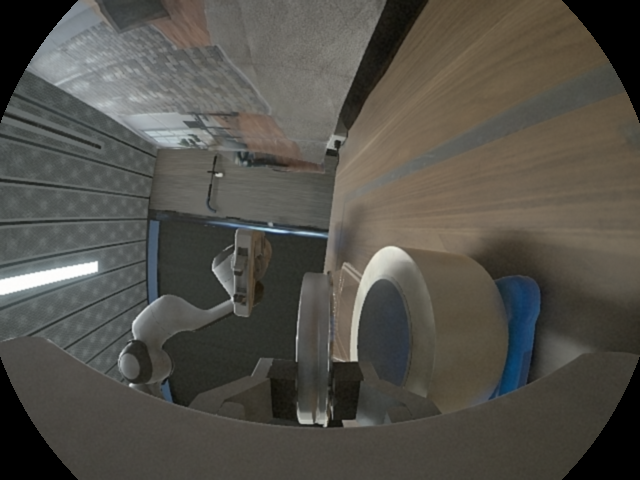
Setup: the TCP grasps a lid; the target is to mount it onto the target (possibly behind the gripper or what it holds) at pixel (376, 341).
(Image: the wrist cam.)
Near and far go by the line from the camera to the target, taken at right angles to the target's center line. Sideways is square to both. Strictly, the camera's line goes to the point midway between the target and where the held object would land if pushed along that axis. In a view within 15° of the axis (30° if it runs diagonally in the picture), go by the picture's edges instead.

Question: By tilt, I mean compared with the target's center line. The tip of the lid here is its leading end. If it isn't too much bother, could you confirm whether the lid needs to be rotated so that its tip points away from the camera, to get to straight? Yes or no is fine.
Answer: Yes
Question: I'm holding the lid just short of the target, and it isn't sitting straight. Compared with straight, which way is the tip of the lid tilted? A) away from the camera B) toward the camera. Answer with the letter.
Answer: B
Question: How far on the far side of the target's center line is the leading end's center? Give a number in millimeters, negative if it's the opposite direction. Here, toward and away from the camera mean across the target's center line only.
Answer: -6
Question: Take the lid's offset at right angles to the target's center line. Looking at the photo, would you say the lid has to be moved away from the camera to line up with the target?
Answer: Yes
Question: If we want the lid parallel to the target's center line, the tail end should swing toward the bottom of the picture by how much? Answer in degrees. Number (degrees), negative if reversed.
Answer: -1
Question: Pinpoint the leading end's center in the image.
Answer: (328, 348)
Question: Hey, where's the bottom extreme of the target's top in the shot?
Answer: (372, 432)
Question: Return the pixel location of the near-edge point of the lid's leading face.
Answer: (335, 351)
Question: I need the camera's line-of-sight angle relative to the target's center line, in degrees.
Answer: 67 deg
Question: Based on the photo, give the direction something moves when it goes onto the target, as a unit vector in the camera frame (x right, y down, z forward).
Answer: [0.99, 0.11, 0.12]
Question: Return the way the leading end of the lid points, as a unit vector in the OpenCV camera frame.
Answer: [1.00, 0.04, 0.01]
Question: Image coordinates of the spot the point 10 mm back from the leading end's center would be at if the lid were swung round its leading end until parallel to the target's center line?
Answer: (309, 348)
